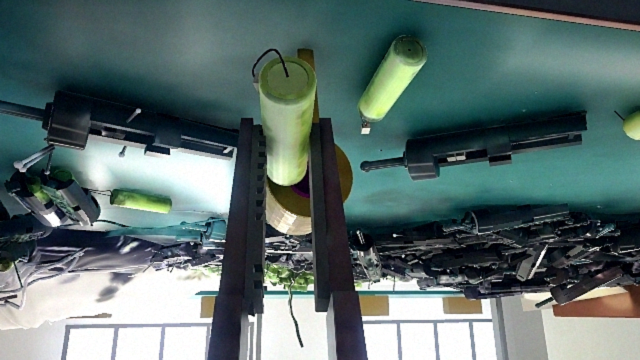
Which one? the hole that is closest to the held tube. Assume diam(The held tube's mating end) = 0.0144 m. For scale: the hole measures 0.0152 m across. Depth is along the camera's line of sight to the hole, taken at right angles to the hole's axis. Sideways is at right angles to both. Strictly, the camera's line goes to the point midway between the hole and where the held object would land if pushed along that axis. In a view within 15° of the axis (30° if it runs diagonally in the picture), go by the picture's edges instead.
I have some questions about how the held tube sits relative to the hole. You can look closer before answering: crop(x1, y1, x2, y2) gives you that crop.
crop(190, 60, 350, 220)
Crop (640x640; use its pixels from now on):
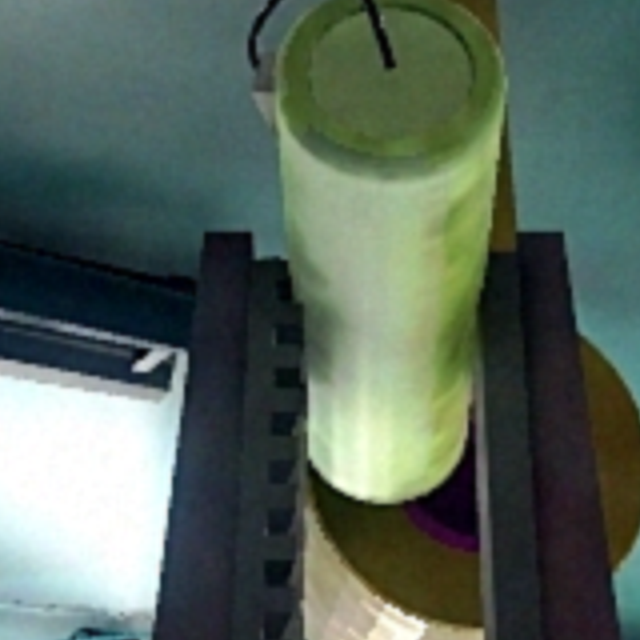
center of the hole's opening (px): [482, 457]
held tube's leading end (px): [385, 434]
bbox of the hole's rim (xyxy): [400, 380, 561, 537]
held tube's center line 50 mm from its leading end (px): [390, 85]
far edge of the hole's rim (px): [514, 388]
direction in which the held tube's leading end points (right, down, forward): [-0.08, 0.42, 0.91]
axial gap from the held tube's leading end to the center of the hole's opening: 4 mm
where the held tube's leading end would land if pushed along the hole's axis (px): [379, 448]
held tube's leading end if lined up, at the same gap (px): [490, 443]
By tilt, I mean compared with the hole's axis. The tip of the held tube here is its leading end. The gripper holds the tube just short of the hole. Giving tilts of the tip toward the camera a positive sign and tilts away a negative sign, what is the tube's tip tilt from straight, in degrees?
+5°
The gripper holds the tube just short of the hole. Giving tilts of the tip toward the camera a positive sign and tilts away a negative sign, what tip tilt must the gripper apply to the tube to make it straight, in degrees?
-5°
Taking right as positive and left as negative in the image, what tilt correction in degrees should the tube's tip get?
-9°
